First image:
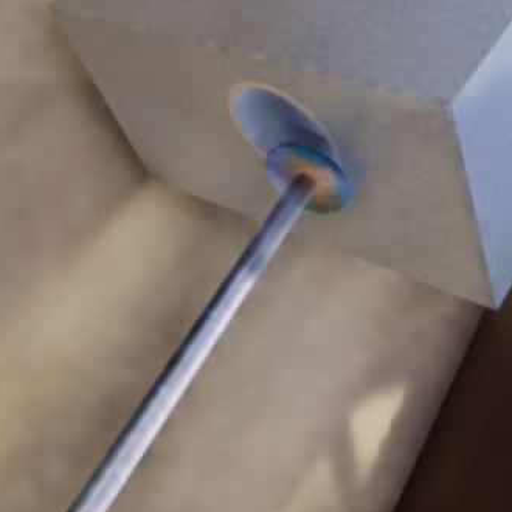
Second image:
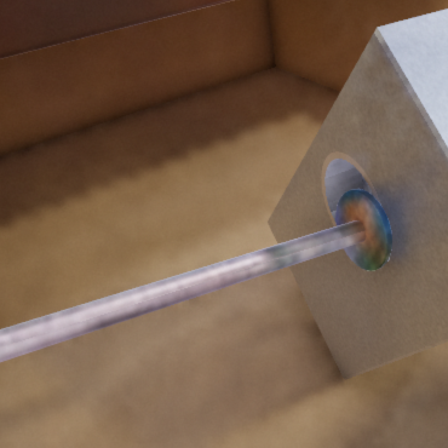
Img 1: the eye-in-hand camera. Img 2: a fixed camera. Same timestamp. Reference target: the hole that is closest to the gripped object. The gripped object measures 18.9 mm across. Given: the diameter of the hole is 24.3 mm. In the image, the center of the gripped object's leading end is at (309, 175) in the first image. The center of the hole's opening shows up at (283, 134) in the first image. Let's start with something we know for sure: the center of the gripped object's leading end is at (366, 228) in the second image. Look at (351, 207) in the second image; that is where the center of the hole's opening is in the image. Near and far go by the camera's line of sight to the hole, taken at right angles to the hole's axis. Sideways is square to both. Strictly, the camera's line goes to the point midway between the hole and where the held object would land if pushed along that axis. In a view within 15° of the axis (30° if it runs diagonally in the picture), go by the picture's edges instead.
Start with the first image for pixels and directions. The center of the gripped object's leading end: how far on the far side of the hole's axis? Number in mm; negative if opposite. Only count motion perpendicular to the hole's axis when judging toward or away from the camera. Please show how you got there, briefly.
The first image: leading end at (309, 175), hole at (283, 134)
The second image: leading end at (366, 228), hole at (351, 207)
Let g be the gap along the axis, d the offset away from the first image's camera, and s the offset to the right in the first image
s ≈ 9.2 mm
In the first image it looks 2.7 mm out along the axis: 0.88 g + 0.47 d - 0.01 s = 2.7
In the second image it looks 5.8 mm across the axis (down is positive): 0.88 d + 0.47 s = 5.8
Solving: g = 2.3 mm, d = 1.7 mm
Answer: 1.7

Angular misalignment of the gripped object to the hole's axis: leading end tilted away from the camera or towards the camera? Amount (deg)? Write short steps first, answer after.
If it were straight, the gripped object would be seen about 63° from end-on
It's seen about 56° from end-on
Its back end leans 63 - 56 = 7° towards the camera, so its leading end points away from the camera
Answer: 7° away

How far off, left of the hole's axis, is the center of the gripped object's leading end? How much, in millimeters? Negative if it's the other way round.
-9.2

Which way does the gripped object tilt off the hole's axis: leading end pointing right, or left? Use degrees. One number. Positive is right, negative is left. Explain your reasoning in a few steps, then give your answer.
Leading end at (309, 175)
50 mm back along its center line: (173, 381)
If it were straight, that would be at (147, 375)
The difference has a component of 21.8 px right
At about 5.87 px/mm, that's 21.8 / 5.87 = 3.7 mm
Its back end leans asin(3.7 / 50) = 4° that way, so its leading end points left
Answer: -4
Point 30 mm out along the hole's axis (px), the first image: (189, 244)
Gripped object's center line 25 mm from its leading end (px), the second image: (270, 259)
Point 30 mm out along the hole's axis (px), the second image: (238, 252)
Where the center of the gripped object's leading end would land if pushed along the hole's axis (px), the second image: (374, 225)
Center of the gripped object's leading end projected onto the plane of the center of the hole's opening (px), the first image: (316, 167)

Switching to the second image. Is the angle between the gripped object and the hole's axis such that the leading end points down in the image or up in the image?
Down

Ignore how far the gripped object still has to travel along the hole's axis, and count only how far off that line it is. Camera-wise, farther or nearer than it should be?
Nearer

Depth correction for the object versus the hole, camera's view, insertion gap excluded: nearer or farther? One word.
farther
